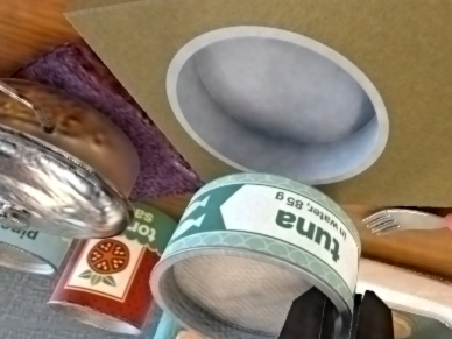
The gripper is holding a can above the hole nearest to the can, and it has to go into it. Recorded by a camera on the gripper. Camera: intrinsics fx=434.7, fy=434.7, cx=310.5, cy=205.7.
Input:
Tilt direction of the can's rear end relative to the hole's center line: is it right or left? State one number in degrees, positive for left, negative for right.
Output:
2
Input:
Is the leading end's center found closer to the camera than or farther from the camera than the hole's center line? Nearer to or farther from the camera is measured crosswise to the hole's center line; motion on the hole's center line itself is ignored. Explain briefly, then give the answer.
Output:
Leading end at [273, 236], hole at [276, 122]
Gap along the axis ≈ 27.8 mm
Pushed straight in, it lands at [289, 174]
Its miss has a component of 46.1 px farther from the camera
Scale that way ≈ 1.58 px/mm
Offset = 46.1 / 1.58 = 29.2 mm
Answer: farther
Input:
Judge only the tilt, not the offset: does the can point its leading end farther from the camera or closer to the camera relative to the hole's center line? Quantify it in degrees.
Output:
13° farther
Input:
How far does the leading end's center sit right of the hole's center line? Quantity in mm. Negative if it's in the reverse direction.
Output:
9.6
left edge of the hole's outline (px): [175, 92]
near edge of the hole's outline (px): [294, 43]
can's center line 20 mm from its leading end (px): [259, 282]
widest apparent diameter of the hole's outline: 209 px
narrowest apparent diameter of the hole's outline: 134 px
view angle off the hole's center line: 52°
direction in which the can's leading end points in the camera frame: [0.18, -0.72, 0.67]
